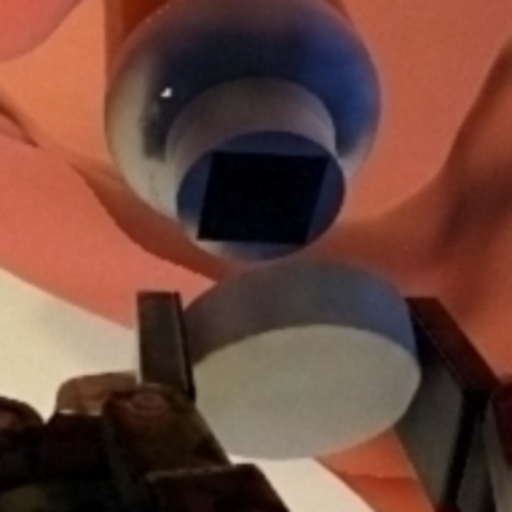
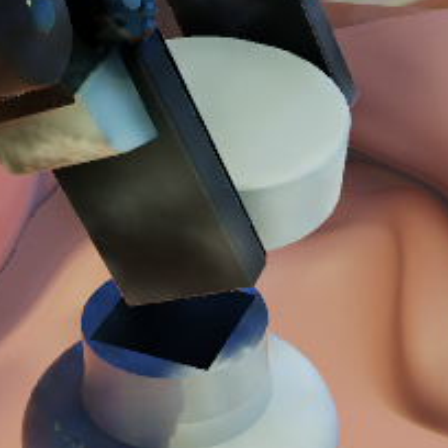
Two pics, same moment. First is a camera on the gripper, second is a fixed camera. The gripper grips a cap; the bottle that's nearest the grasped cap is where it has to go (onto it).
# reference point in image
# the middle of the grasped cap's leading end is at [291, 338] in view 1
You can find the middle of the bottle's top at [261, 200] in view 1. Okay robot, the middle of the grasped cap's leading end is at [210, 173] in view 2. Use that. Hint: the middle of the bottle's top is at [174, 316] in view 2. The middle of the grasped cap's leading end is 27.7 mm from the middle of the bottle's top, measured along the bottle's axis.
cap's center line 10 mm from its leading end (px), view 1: [297, 389]
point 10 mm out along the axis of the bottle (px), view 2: [172, 267]
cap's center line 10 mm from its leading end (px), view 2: [214, 117]
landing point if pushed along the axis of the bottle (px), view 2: [213, 316]
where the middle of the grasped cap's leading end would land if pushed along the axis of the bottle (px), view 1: [268, 225]
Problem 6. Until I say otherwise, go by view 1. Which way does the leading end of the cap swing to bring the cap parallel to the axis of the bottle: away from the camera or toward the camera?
away
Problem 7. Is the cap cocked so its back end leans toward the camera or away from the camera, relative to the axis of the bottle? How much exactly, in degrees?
away, 4.5°
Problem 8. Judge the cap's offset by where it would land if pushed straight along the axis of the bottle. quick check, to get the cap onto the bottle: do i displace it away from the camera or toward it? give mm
toward the camera, 6.5 mm
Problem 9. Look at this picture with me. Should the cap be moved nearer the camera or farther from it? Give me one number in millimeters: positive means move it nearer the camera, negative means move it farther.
+6.5 mm
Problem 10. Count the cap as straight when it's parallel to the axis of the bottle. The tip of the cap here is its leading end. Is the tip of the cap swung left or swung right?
It's swung right.
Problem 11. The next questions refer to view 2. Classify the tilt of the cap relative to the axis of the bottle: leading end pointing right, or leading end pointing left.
left
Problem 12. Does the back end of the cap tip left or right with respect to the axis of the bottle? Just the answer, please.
right
